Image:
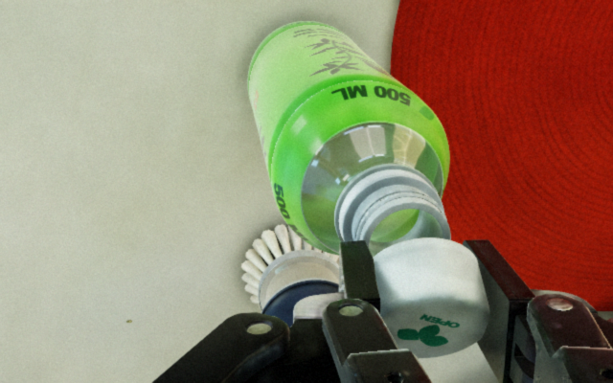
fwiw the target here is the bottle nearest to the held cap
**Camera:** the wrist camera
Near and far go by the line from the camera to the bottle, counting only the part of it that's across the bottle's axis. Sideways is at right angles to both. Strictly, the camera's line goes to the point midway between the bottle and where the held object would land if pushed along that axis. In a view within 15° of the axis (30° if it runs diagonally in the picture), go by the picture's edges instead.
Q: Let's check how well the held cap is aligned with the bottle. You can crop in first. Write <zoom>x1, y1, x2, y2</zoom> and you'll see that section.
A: <zoom>320, 153, 550, 383</zoom>
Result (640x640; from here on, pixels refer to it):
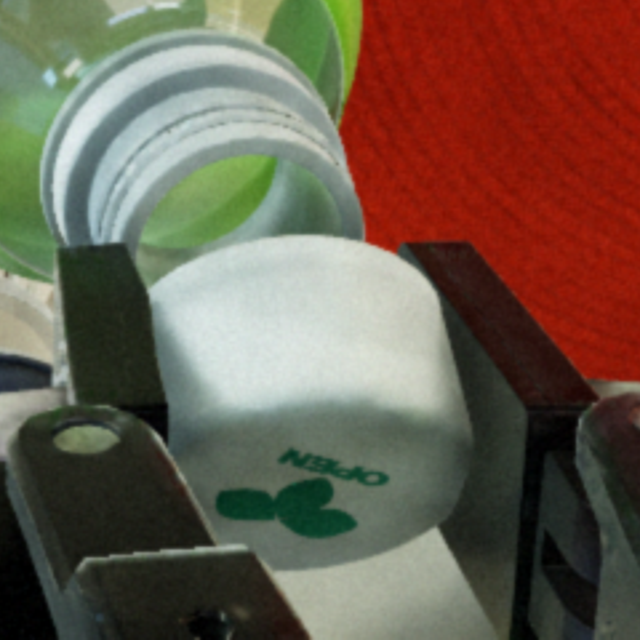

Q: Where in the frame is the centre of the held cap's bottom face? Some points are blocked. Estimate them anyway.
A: (277, 330)

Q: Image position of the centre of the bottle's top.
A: (241, 253)

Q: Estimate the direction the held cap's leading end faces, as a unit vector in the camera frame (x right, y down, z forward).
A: [-0.02, -0.72, 0.69]

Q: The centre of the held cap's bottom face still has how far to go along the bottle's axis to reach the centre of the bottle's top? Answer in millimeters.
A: 11.5 mm

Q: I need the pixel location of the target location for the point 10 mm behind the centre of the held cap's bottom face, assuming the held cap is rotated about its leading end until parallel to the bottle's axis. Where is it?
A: (312, 388)

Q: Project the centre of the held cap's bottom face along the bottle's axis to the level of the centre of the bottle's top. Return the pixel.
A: (242, 272)

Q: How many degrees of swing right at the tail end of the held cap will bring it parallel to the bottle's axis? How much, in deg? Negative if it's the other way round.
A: 17

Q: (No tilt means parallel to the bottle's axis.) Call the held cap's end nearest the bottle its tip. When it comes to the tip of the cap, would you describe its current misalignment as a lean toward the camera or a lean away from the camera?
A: Toward

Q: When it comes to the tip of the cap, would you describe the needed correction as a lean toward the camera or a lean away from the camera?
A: Away

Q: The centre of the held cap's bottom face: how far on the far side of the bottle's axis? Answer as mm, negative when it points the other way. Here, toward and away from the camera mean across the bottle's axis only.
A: 1.9

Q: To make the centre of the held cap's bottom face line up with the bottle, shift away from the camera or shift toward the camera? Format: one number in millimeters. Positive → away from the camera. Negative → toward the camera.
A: -1.9
